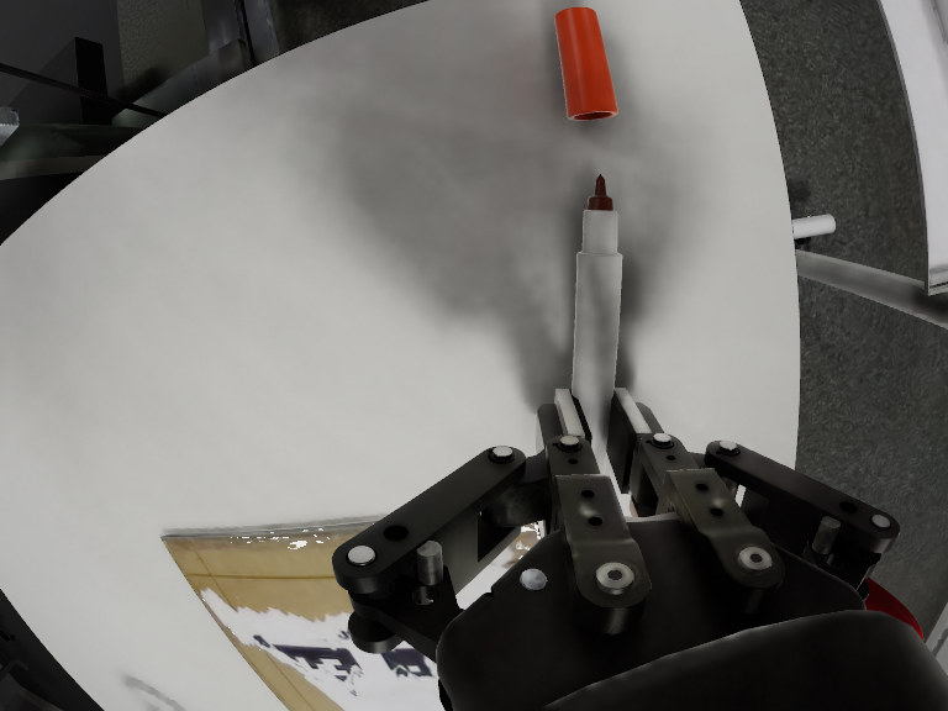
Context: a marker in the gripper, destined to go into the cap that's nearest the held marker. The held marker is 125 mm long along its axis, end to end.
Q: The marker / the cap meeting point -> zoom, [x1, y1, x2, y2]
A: [500, 40, 720, 260]
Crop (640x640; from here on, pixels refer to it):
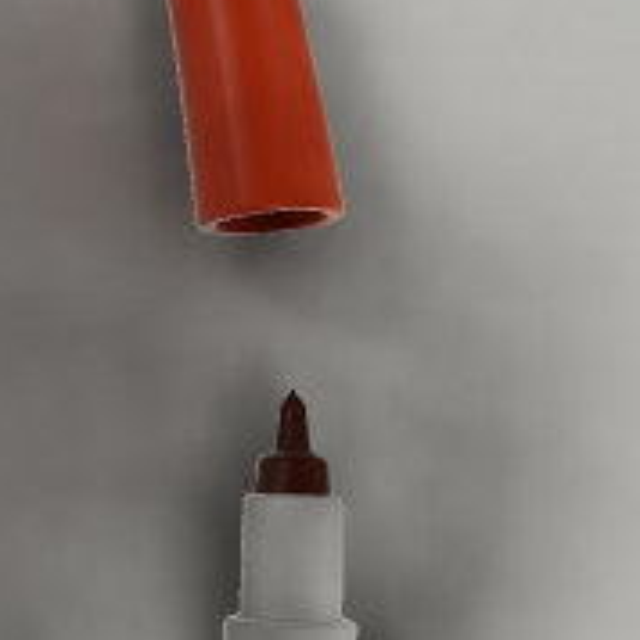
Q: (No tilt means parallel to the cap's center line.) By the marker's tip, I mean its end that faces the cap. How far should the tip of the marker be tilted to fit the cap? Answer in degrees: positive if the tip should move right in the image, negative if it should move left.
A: -7°
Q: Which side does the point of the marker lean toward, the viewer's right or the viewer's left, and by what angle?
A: The viewer's right, 7°
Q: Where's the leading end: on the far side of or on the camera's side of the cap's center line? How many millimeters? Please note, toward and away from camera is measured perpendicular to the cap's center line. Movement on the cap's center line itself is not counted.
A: Can't tell exactly from this view: probably between 4.0 mm to the camera's side and 6.0 mm to the far side. A closer look or another angle would help.
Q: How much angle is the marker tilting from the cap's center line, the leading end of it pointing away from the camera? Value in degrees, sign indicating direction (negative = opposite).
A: 2
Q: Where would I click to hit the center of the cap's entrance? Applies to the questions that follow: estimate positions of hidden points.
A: [271, 222]
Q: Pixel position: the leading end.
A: [293, 389]
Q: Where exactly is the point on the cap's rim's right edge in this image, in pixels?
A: [326, 216]
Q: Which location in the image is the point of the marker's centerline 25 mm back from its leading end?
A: [290, 609]
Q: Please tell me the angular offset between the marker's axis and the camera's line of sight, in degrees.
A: 85°
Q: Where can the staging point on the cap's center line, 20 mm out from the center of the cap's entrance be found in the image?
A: [296, 397]
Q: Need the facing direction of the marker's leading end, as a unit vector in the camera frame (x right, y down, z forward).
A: [-0.02, -0.95, -0.30]
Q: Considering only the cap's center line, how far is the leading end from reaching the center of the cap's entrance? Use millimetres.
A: 18.9 mm
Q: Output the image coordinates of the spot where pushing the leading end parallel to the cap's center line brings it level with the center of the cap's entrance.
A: [270, 224]
